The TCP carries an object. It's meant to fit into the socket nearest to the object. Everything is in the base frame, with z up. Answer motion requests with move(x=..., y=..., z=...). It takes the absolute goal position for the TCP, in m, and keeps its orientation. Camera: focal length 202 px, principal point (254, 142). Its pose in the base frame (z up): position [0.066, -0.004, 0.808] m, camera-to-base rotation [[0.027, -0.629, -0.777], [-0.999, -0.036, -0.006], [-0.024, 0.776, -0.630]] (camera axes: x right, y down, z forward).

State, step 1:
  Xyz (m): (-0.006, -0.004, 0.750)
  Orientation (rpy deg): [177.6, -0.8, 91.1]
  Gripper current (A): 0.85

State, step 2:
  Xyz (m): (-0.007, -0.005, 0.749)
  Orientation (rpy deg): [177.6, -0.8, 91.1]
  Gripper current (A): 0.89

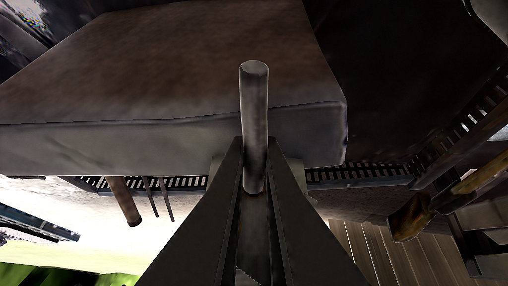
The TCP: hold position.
move(x=-0.007, y=-0.005, z=0.749)
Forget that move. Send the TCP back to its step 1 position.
move(x=-0.006, y=-0.004, z=0.750)
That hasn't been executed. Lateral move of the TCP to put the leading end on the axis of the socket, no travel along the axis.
move(x=-0.007, y=-0.005, z=0.748)
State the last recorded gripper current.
0.89 A
